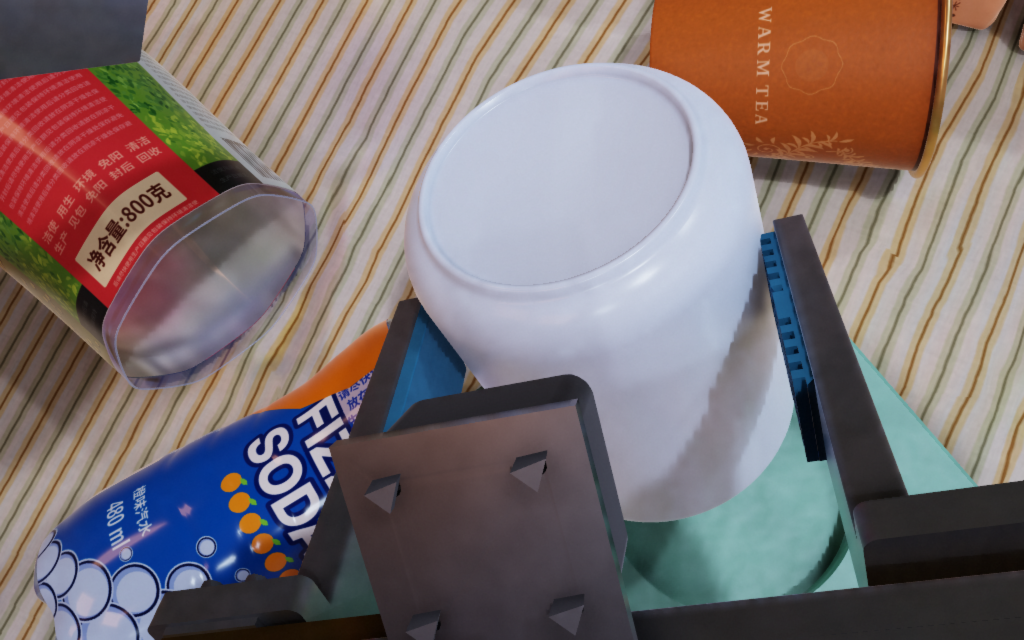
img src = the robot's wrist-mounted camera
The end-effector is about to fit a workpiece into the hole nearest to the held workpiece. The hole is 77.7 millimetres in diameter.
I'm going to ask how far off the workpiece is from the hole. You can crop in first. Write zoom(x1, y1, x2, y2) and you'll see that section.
zoom(360, 10, 990, 640)
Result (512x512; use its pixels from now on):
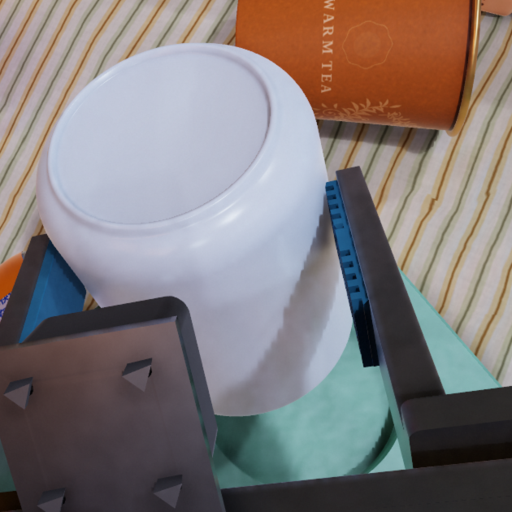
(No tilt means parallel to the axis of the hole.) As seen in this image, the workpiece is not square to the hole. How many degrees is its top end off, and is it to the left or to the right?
12 degrees, to the left
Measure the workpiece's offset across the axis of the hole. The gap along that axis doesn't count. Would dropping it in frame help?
Yes
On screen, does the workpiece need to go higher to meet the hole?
No
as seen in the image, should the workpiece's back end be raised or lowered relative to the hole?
it should be lowered.
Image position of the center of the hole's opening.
(299, 385)
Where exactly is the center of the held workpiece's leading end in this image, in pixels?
(240, 312)
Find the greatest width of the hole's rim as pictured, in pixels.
214 px
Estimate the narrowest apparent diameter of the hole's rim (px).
201 px
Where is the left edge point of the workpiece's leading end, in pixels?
(137, 325)
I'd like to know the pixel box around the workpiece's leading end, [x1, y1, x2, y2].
[138, 223, 352, 417]
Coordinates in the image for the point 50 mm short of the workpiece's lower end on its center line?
(204, 235)
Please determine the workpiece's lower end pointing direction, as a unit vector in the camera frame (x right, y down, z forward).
[0.34, 0.52, 0.78]
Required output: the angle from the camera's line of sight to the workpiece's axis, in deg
30°
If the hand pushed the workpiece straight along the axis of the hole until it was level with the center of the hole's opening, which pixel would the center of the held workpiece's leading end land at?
(238, 330)
